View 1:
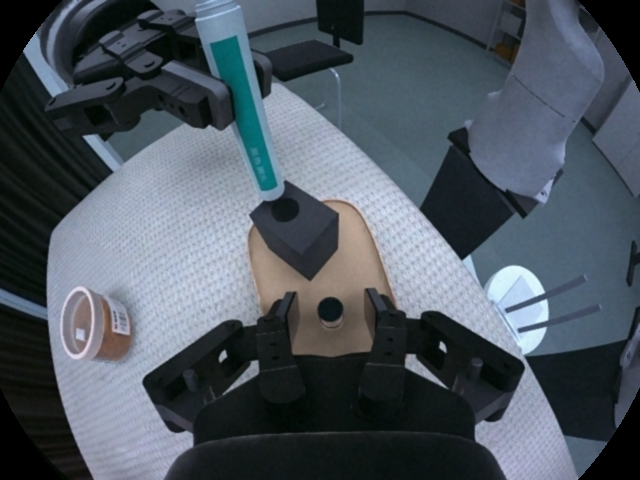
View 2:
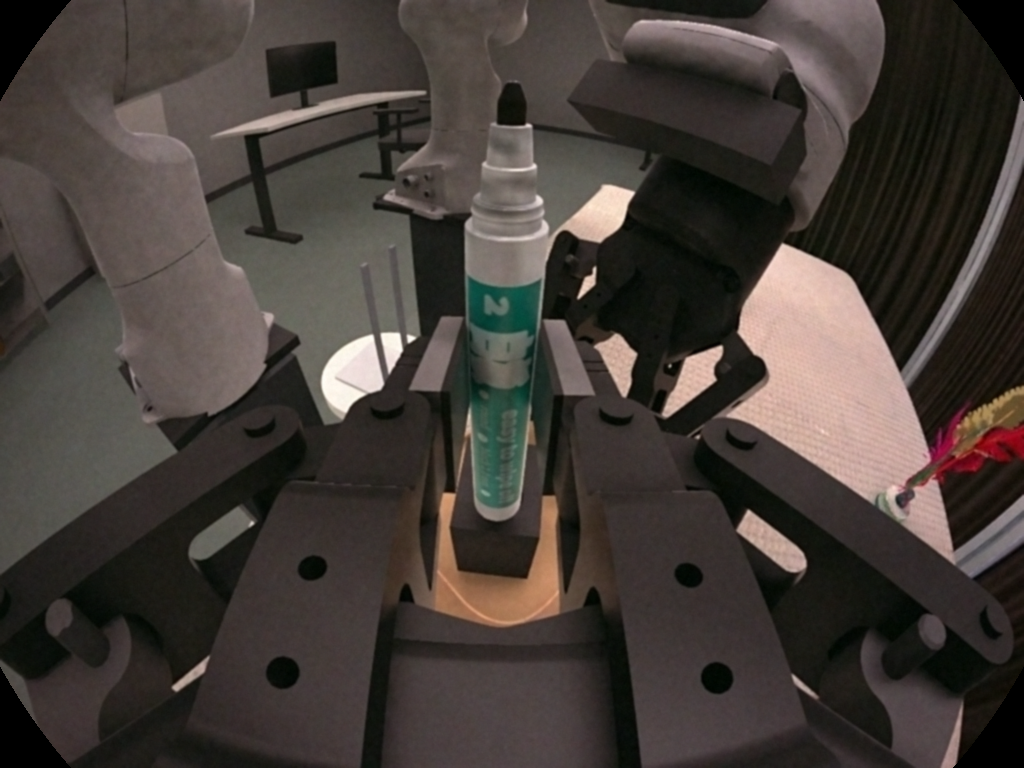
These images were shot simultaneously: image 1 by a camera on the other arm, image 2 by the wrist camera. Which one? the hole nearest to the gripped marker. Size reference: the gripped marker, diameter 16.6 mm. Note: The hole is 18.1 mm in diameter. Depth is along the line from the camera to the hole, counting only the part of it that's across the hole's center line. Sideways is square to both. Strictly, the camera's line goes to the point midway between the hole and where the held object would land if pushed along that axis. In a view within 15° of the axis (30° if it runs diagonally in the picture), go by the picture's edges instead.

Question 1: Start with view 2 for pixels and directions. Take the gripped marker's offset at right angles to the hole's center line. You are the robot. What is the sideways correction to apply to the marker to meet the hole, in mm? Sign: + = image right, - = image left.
+1.2 mm

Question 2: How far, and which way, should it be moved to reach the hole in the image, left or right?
1.2 mm right

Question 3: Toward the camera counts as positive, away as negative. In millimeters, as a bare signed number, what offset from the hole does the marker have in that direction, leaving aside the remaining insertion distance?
9.4

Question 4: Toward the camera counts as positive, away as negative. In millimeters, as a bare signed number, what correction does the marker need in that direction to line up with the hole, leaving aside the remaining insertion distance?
-9.4
